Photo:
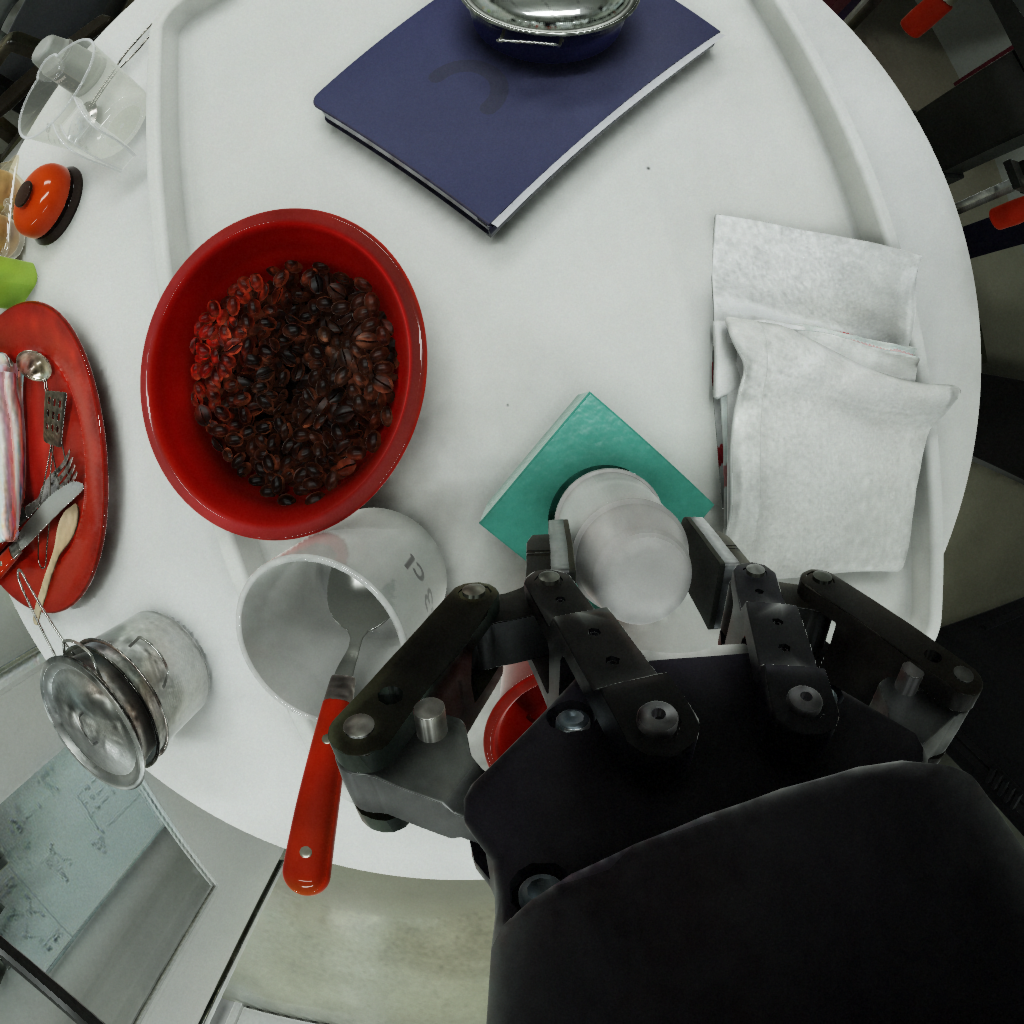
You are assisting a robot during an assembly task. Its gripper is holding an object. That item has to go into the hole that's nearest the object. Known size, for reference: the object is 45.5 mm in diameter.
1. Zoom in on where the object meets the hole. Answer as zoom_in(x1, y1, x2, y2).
zoom_in(500, 360, 720, 580)
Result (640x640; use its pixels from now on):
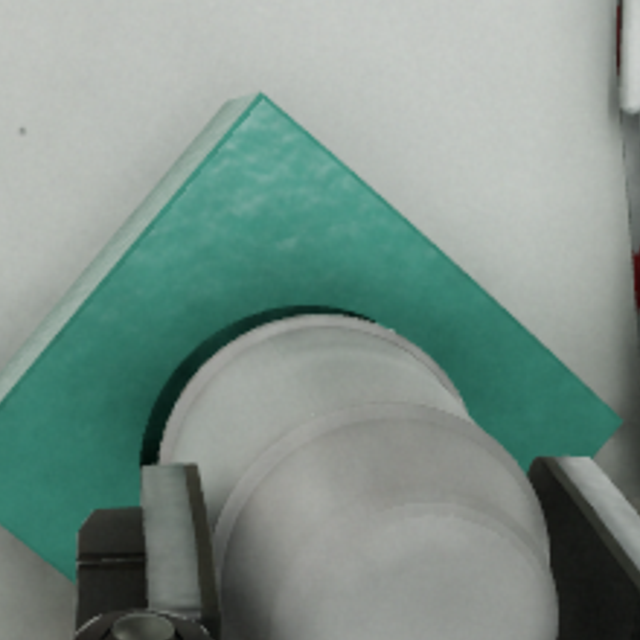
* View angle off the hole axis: 15 degrees
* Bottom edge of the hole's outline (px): (296, 626)
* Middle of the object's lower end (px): (318, 474)
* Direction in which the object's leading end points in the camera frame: [0.04, -0.20, 0.98]
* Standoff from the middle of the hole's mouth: 20.6 mm
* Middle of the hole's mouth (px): (303, 469)
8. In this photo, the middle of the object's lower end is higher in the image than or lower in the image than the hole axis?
Higher
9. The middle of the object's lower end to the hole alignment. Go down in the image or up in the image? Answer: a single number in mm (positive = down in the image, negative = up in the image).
+3.9
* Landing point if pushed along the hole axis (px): (297, 444)
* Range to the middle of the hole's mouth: 22.9 cm
